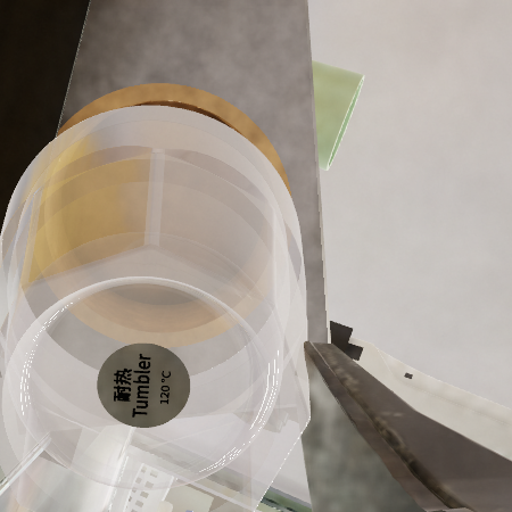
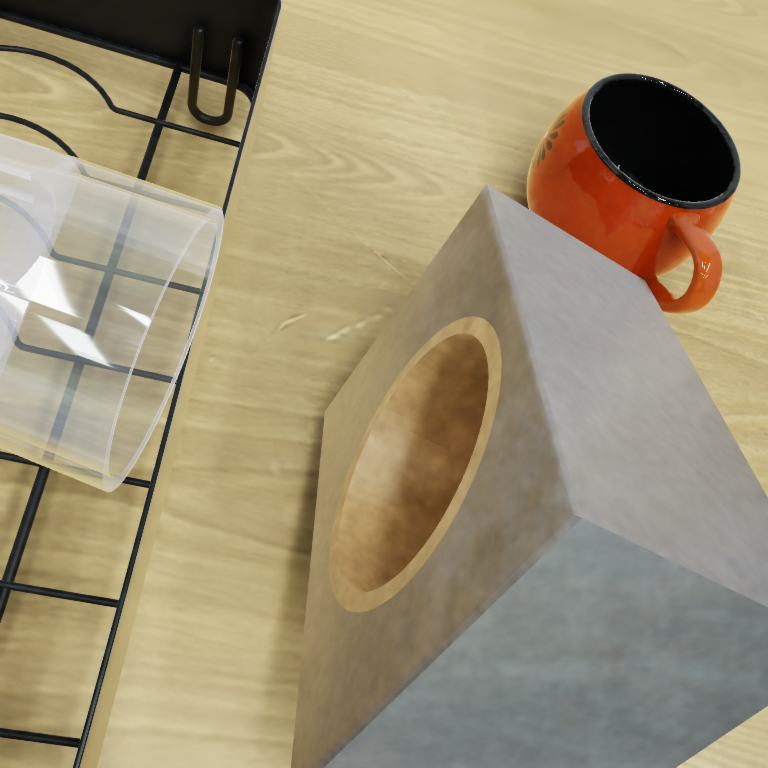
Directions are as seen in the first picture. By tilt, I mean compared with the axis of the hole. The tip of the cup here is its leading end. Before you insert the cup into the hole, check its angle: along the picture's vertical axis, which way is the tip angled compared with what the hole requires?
Up

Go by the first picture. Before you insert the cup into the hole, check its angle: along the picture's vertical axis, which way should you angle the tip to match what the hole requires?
Down

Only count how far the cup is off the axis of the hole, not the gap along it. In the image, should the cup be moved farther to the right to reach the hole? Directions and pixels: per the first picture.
Yes
